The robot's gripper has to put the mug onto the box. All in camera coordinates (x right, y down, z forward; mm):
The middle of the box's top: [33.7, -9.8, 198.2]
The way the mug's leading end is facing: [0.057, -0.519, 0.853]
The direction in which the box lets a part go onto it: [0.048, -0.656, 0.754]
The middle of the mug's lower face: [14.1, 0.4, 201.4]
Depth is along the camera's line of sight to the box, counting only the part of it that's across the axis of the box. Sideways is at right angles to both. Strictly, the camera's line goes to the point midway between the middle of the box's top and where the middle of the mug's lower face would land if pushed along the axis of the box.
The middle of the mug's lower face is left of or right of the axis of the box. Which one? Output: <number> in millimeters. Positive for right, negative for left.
-20.5
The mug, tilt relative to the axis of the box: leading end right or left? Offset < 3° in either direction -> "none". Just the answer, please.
none
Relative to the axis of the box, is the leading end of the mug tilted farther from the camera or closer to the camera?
farther
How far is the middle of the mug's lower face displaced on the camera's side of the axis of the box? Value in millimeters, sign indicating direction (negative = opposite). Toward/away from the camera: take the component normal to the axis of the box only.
-7.3
